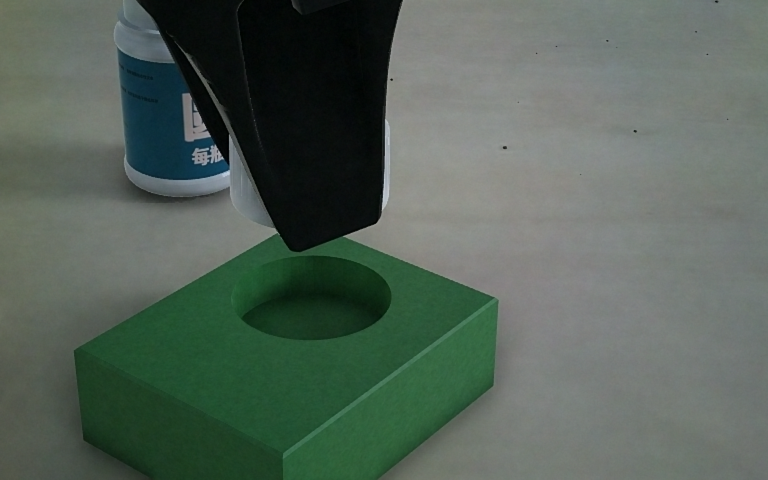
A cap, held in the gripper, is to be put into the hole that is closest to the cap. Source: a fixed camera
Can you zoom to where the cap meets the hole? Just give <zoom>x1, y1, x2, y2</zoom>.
<zoom>150, 140, 420, 410</zoom>
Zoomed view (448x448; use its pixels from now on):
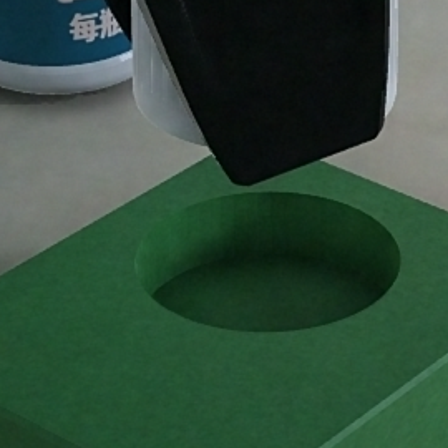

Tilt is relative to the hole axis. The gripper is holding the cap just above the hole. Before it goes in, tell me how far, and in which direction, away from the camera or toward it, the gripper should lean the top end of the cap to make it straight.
2 degrees, toward the camera

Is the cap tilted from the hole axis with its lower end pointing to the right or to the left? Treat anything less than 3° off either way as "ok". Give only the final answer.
ok

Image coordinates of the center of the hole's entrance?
(268, 258)

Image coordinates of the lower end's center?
(265, 94)

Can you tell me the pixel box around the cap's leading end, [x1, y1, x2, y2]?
[133, 40, 395, 153]

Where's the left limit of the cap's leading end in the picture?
(133, 94)

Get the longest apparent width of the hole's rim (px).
265 px

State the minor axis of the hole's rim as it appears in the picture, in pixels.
140 px

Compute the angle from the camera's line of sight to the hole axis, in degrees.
58°

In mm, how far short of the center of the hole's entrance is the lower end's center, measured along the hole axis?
27 mm

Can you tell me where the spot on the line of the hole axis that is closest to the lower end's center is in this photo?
(265, 92)

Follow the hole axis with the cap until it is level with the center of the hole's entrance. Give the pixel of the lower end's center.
(267, 260)
